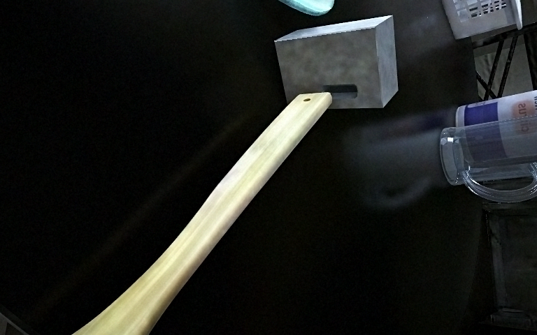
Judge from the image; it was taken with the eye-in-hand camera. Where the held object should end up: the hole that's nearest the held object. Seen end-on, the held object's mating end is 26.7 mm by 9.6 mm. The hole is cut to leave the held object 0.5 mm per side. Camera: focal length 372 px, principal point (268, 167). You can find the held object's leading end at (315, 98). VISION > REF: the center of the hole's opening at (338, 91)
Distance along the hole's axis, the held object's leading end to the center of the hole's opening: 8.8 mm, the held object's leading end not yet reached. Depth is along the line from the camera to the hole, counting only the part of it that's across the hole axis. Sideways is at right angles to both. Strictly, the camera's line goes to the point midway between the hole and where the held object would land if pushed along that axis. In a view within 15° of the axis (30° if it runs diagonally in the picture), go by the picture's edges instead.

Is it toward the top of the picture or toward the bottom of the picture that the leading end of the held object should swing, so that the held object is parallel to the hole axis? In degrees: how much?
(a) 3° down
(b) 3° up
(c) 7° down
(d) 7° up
c

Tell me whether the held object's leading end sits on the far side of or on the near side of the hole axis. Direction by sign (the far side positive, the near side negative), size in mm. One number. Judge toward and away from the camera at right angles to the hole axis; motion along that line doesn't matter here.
12.6

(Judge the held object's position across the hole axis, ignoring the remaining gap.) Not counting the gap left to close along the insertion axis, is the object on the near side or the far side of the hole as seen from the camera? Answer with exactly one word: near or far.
far

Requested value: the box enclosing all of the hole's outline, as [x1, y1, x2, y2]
[320, 83, 358, 99]

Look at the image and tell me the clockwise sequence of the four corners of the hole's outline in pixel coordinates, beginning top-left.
(320, 85), (356, 83), (358, 98), (322, 99)

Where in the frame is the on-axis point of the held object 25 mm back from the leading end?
(301, 114)

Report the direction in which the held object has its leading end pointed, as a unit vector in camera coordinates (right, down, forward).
[0.46, -0.57, 0.68]

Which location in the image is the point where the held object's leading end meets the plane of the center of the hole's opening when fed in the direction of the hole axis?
(320, 93)

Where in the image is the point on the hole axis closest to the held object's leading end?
(333, 96)
